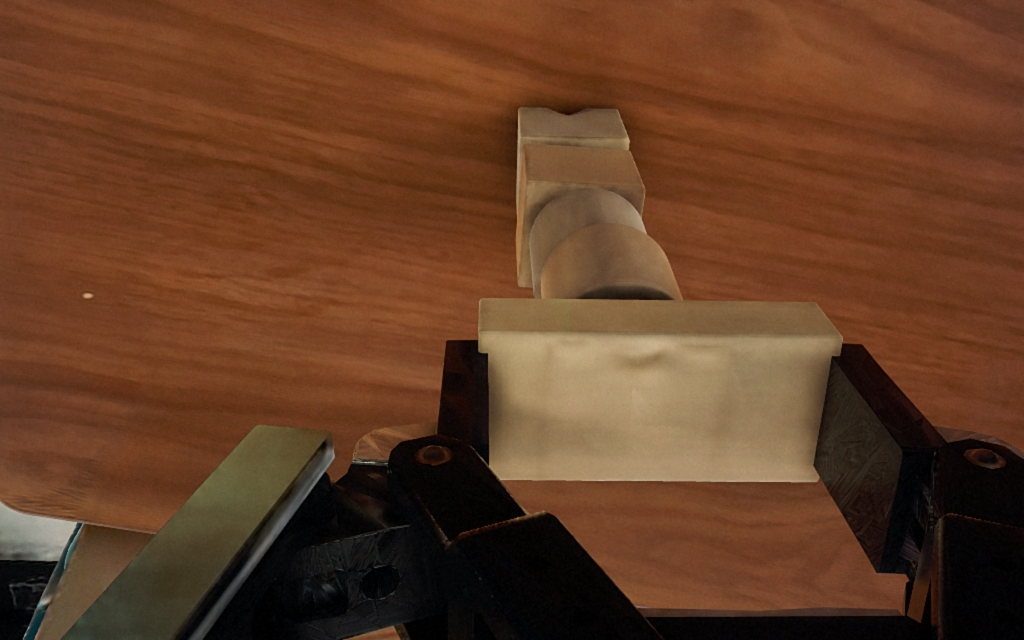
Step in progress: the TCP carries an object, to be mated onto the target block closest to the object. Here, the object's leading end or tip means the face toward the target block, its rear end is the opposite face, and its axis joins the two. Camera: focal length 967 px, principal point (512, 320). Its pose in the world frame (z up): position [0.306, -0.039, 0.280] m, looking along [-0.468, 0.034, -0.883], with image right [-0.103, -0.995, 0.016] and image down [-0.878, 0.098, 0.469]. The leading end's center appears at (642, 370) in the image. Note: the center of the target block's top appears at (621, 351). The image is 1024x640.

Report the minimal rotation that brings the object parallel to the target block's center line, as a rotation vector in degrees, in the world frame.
[0, -4, 0]
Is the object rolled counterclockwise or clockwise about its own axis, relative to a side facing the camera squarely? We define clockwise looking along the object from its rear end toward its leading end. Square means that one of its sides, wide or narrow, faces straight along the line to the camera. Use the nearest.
clockwise
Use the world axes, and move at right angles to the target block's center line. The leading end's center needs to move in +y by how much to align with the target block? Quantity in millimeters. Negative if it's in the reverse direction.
3
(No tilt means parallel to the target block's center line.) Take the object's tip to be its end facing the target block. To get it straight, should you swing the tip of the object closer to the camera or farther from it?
closer
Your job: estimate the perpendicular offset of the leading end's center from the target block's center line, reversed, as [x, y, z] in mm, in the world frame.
[-0.4, 3.0, 0.0]
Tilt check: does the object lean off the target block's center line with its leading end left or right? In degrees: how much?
left, 1.2°
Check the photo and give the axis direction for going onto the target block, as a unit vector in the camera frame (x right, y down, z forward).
[-0.02, -0.47, 0.88]
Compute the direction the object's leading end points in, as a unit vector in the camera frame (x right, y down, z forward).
[-0.02, -0.40, 0.92]
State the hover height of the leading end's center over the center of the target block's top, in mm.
8 mm
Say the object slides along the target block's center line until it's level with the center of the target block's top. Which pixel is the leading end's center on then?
(636, 348)
